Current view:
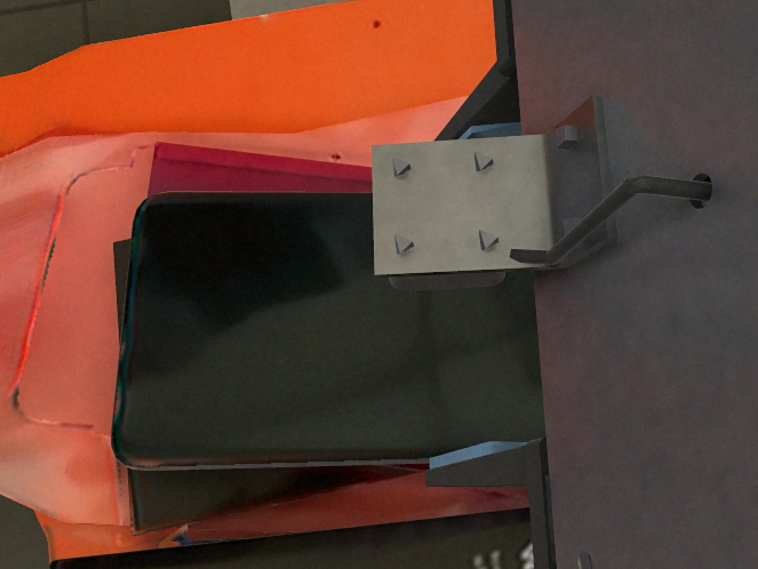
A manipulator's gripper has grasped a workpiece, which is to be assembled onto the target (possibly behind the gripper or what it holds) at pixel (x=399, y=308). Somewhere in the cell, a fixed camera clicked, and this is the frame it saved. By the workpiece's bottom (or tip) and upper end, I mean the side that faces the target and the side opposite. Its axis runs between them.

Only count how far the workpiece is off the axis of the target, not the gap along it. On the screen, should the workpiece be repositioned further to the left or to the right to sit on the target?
It should be repositioned further to the right.
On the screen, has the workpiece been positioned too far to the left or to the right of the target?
It has been positioned too far to the left.
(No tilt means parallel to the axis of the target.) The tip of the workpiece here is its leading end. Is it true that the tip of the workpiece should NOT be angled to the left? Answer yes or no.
no
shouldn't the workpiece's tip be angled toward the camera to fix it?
yes
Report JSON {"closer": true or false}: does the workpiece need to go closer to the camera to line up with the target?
{"closer": false}
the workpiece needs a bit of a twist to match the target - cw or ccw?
cw
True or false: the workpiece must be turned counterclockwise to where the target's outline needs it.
False
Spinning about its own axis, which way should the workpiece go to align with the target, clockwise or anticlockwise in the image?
It should go clockwise.
